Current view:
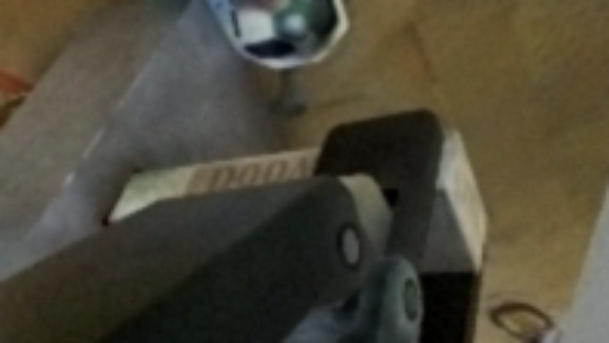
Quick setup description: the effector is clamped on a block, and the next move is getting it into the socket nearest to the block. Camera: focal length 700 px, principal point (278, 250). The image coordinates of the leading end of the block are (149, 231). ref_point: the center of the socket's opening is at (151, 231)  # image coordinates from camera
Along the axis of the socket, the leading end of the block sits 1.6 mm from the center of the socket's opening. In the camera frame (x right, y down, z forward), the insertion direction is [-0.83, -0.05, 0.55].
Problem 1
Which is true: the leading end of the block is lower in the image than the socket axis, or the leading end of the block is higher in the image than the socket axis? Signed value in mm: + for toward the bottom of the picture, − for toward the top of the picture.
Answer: 0
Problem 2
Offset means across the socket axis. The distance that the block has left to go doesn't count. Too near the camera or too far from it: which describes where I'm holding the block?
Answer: Too near the camera.
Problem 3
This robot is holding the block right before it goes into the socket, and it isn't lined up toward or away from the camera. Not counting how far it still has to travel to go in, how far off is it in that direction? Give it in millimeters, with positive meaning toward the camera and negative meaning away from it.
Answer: +2 mm
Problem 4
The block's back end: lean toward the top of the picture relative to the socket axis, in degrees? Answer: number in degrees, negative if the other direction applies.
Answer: 6
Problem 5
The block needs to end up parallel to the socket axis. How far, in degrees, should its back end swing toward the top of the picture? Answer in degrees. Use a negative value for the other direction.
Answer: -6
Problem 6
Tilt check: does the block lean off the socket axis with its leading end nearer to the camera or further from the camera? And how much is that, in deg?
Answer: nearer, 4°
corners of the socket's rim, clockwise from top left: (137, 165), (195, 238), (165, 293), (100, 222)
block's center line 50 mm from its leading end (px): (341, 215)
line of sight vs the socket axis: 46°
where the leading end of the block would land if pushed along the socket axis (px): (144, 230)
